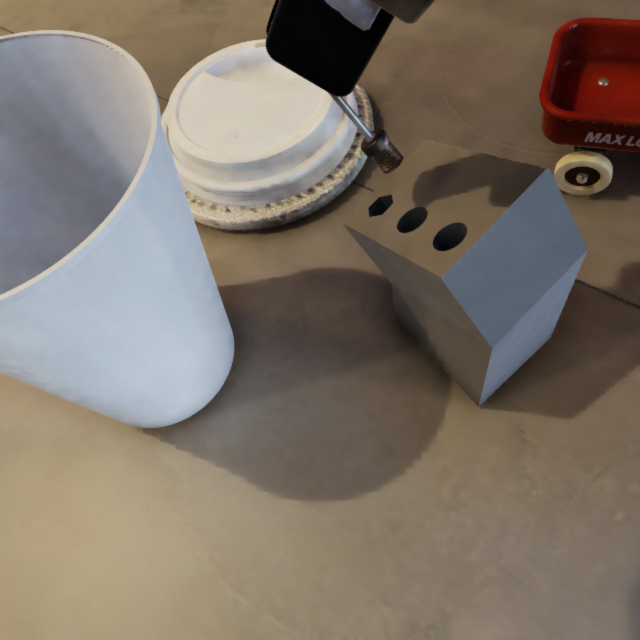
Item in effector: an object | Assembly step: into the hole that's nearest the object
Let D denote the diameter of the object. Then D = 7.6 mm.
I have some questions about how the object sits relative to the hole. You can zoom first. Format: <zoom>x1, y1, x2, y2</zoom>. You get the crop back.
<zoom>250, 50, 470, 270</zoom>
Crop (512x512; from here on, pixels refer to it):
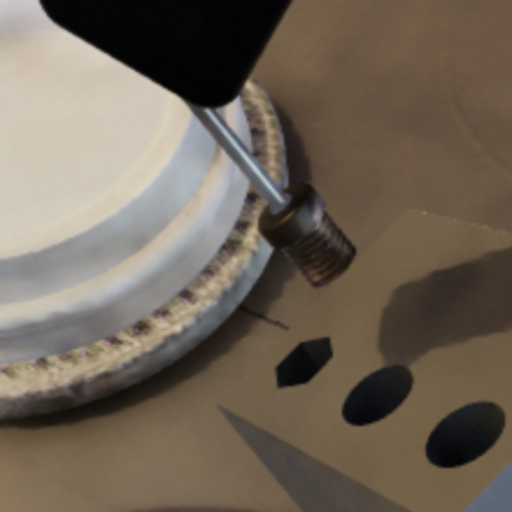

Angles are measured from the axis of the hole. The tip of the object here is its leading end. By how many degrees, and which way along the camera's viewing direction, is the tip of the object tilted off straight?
4° toward the camera

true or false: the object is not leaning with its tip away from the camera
true

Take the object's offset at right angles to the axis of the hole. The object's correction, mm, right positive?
-4.3 mm

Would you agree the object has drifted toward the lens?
No

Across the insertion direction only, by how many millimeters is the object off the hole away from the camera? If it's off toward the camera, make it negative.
+2.7 mm

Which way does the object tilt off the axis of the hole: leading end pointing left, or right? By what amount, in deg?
Right, 4°

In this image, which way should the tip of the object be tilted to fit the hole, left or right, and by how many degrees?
Left, 4 degrees
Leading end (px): (332, 266)
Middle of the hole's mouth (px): (377, 395)
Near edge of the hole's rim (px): (390, 414)
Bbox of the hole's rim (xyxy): [342, 365, 413, 425]
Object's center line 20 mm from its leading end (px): (222, 133)
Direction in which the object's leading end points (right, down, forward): [0.65, 0.58, 0.50]
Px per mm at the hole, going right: 8.6
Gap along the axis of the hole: 16.0 mm
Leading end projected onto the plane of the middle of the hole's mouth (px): (399, 363)
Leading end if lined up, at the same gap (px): (308, 298)
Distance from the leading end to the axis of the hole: 5.0 mm
